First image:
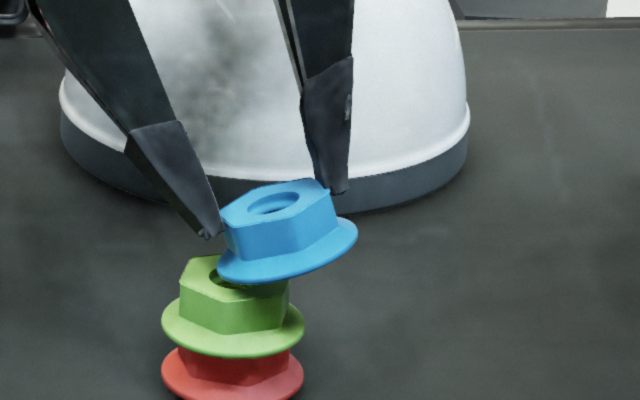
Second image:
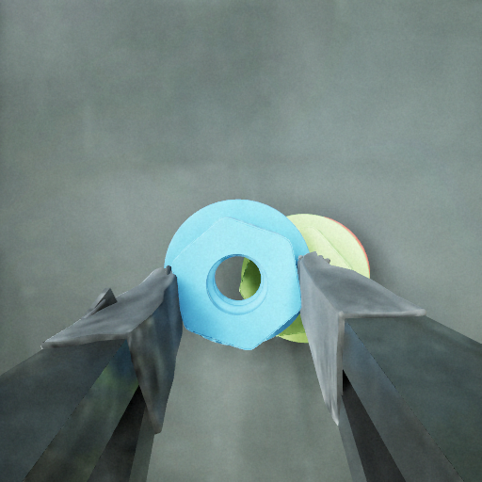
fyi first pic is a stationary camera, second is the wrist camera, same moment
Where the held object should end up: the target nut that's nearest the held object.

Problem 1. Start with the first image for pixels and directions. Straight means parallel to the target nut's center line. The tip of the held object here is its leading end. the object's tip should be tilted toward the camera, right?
no

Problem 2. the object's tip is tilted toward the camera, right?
yes

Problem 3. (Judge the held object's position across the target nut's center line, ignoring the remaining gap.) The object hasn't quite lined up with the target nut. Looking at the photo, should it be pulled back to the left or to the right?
It should be pulled back to the left.

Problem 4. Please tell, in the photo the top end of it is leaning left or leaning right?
left

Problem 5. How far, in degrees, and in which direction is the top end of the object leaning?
19° to the left

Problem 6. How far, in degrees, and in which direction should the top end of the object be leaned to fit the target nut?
19° to the right
